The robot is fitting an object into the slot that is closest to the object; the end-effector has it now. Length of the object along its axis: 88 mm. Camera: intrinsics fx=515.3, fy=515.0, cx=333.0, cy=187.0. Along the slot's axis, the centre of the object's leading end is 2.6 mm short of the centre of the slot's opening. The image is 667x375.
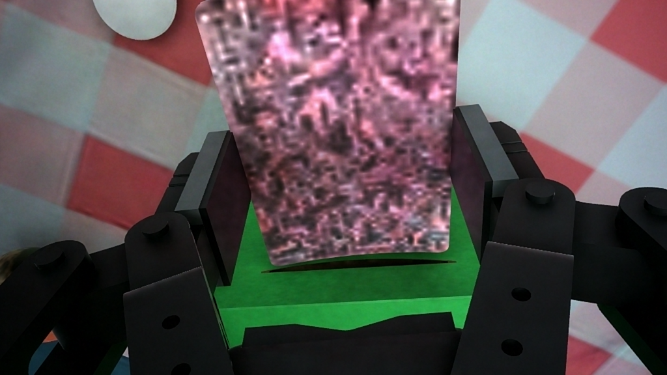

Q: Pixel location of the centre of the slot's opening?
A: (357, 263)
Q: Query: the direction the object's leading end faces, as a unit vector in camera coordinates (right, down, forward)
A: [0.12, 0.74, 0.66]
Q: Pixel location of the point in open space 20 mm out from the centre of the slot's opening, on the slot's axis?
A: (354, 211)
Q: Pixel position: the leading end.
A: (359, 257)
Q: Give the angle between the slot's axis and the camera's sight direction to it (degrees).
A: 52
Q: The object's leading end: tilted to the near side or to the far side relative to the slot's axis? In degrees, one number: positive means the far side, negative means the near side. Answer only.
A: +13
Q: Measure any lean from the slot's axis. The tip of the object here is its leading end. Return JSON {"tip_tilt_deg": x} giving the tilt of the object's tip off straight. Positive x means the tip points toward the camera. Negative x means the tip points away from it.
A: {"tip_tilt_deg": -13}
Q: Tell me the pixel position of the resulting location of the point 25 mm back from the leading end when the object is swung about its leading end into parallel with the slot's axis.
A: (355, 189)
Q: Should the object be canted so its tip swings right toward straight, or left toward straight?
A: Left
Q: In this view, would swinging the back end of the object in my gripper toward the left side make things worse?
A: Yes
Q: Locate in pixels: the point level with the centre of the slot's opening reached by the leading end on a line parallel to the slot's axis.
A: (359, 263)
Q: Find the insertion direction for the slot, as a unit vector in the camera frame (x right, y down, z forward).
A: [0.07, 0.87, 0.49]
